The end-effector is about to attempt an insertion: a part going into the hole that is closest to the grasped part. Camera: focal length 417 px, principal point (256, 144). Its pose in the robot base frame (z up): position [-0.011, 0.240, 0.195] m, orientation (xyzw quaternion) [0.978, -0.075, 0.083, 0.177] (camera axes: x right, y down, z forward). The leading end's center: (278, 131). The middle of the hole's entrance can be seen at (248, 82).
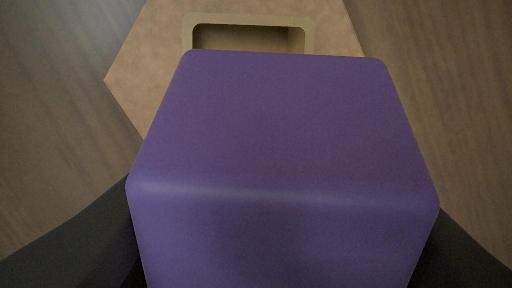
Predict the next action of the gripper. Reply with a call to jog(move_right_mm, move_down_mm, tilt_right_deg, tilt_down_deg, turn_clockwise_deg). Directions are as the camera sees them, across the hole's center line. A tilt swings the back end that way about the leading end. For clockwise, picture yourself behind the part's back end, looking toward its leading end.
jog(5.3, 2.8, 14, -18, 2)
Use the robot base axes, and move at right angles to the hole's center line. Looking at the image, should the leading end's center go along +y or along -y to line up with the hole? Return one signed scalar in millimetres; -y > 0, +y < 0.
+3.4
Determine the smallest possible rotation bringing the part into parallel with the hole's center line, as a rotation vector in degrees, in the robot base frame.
[-16, 16, 0]
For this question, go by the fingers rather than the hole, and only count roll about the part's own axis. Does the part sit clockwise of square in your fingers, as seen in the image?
No
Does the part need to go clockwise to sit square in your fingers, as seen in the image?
Yes
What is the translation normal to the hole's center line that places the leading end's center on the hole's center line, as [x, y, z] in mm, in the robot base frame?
[4.9, -3.4, 0.0]
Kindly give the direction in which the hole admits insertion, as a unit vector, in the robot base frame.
[0.00, 0.00, -1.00]
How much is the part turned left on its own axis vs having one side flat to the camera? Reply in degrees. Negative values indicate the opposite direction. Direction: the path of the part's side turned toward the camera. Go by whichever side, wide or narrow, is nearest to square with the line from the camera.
-2
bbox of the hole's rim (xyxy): [192, 22, 306, 135]
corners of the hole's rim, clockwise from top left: (192, 22), (306, 27), (297, 134), (192, 135)
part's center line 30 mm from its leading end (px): (275, 231)
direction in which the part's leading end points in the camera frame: [0.06, -0.61, 0.79]
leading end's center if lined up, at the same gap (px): (299, 141)
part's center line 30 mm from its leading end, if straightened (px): (321, 186)
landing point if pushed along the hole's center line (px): (234, 75)
